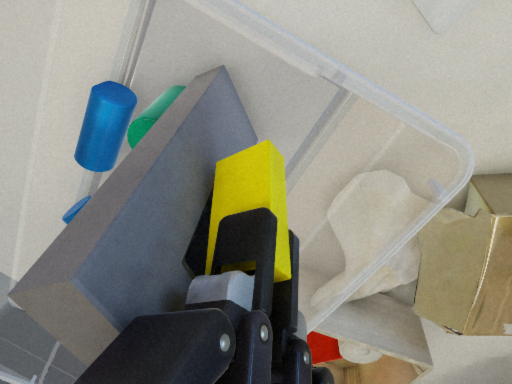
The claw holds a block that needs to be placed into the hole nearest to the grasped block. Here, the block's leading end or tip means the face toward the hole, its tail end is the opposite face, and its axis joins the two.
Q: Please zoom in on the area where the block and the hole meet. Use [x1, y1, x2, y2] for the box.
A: [80, 114, 350, 384]
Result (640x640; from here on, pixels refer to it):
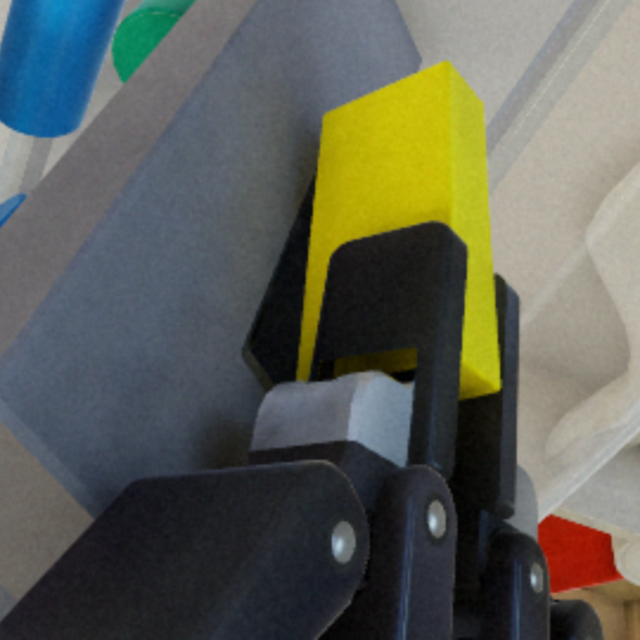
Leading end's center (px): (332, 257)
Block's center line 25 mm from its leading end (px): (453, 216)
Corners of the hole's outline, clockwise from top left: (332, 132), (369, 201), (302, 425), (246, 346)
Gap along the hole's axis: 6 mm
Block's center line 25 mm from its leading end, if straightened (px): (461, 224)
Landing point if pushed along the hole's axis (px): (303, 265)
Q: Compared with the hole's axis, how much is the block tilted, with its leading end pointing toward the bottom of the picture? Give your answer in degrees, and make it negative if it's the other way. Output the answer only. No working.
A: 4
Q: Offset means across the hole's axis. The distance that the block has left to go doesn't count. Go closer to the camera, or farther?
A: Farther.
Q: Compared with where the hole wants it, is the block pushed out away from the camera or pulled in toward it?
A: Pulled in
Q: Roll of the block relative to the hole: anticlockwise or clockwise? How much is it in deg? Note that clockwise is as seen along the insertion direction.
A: Anticlockwise, 19 degrees
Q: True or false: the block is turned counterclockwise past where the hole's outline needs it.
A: True
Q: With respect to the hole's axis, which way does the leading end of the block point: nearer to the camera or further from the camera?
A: Further
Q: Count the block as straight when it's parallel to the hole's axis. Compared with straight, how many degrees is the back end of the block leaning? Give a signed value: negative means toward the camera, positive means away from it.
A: -6°
